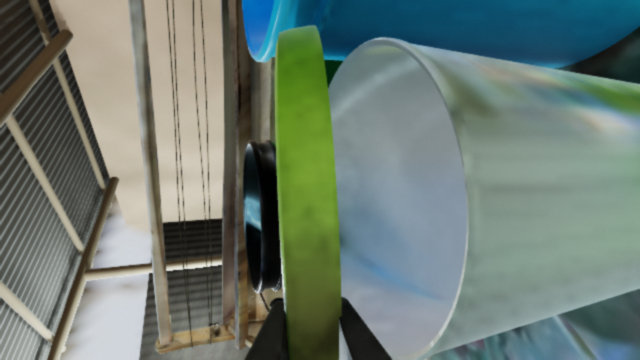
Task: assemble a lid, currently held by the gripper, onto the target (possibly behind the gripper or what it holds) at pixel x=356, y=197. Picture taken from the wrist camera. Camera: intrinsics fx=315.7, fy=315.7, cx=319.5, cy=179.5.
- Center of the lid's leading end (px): [318, 203]
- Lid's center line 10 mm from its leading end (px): [295, 204]
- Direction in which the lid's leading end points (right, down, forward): [1.00, -0.05, 0.07]
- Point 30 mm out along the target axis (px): [293, 201]
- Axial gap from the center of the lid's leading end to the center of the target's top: 19.5 mm
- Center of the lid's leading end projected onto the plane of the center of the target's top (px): [359, 200]
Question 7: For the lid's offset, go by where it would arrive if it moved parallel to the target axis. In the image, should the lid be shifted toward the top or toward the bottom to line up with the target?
Toward the top
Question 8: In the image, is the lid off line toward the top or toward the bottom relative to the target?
Toward the bottom
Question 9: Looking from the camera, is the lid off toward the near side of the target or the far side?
Near side
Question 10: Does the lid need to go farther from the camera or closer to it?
Farther from the camera, by 2.4 mm.
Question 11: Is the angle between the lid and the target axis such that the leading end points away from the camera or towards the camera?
Towards
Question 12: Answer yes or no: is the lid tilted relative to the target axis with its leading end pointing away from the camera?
No
